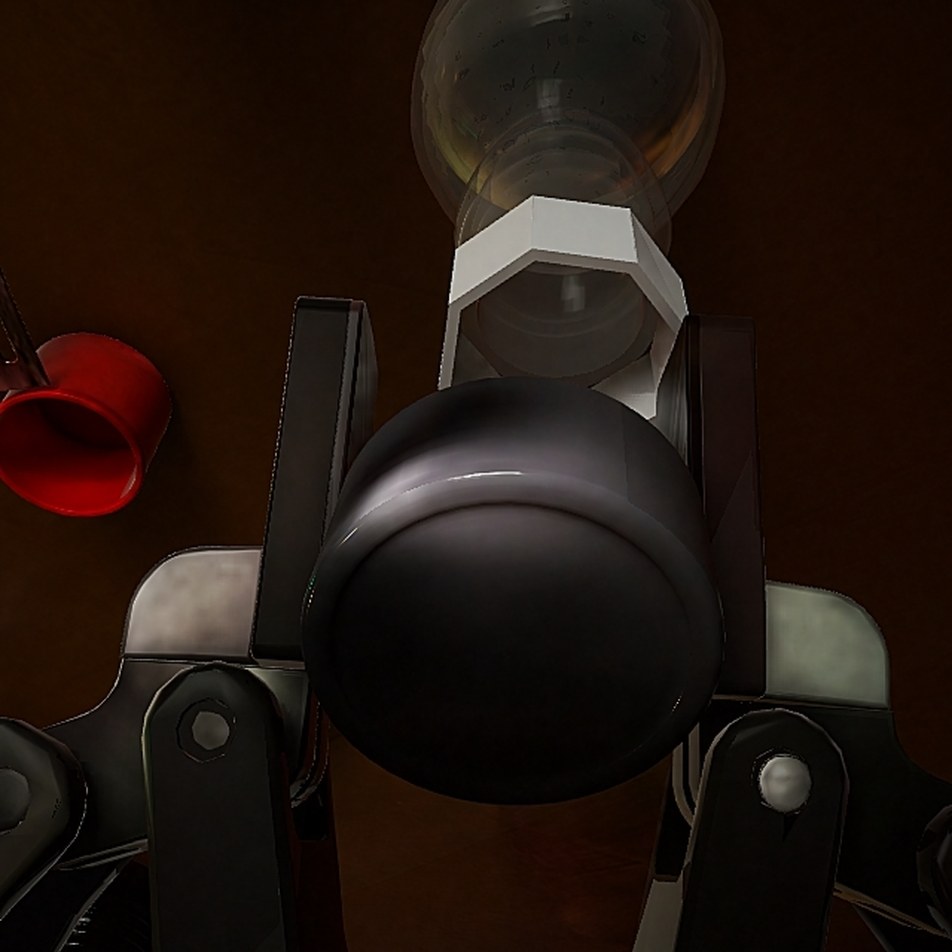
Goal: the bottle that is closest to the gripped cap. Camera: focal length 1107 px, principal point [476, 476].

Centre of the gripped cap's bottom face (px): [517, 538]
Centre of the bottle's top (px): [562, 364]
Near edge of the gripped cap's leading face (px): [515, 370]
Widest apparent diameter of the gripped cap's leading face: 366 px
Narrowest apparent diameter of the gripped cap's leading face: 304 px
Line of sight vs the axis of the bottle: 32°
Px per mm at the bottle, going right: 8.5
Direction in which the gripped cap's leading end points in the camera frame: [0.07, -0.53, 0.84]
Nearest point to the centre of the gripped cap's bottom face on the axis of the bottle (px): [566, 540]
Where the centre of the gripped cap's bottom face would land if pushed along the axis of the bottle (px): [521, 361]
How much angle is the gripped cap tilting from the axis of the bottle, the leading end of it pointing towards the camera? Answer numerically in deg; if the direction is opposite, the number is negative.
-6
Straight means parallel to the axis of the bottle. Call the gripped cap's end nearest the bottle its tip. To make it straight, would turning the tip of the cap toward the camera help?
Yes
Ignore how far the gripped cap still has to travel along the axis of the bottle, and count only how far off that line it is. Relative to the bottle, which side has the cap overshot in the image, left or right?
Left
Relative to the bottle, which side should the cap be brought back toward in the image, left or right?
Right
